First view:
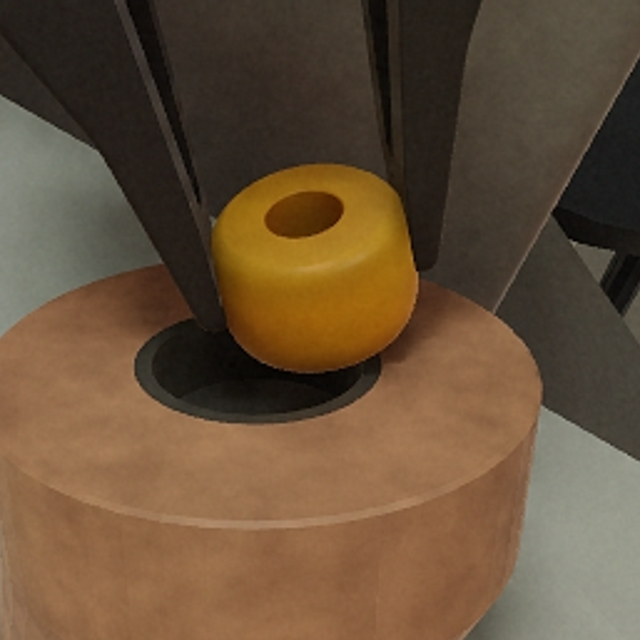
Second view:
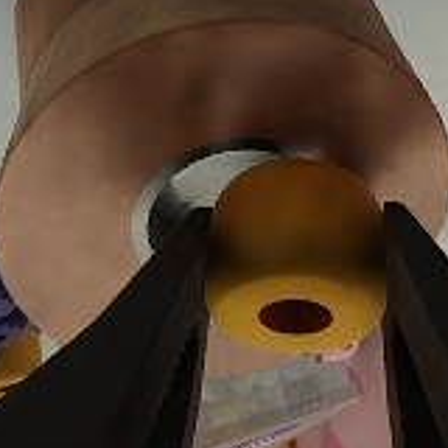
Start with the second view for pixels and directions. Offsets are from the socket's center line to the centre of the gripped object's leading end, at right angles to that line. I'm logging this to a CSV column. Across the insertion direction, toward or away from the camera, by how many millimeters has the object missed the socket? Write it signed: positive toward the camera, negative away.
5.0
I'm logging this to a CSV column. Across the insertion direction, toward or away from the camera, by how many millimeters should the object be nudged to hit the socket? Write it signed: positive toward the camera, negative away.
-5.0
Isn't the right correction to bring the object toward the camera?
No
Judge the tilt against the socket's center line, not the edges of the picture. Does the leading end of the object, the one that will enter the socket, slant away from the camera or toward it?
toward
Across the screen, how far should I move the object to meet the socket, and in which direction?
10.8 mm to the left
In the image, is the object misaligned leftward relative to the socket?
No
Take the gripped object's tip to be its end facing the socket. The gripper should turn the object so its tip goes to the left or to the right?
So the tip goes to the left.
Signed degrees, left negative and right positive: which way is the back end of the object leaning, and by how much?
-13°
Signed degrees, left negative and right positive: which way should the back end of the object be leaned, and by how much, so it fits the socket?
+13°
